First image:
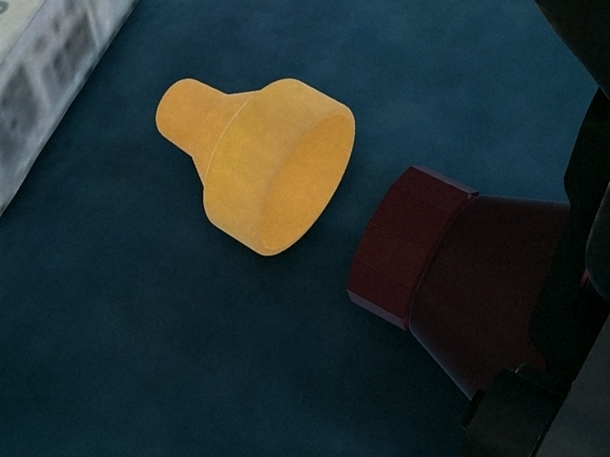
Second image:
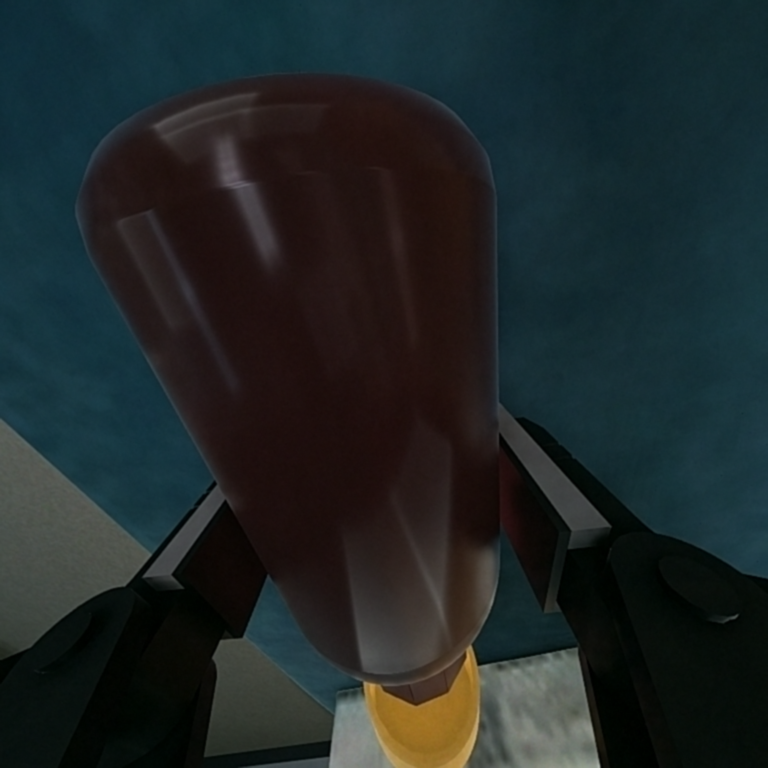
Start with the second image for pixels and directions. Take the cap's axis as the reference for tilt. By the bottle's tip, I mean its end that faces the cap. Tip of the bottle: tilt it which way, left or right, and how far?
3° to the left
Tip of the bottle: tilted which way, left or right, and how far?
3° to the right
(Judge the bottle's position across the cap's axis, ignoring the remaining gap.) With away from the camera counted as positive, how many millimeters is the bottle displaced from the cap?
1.6 mm
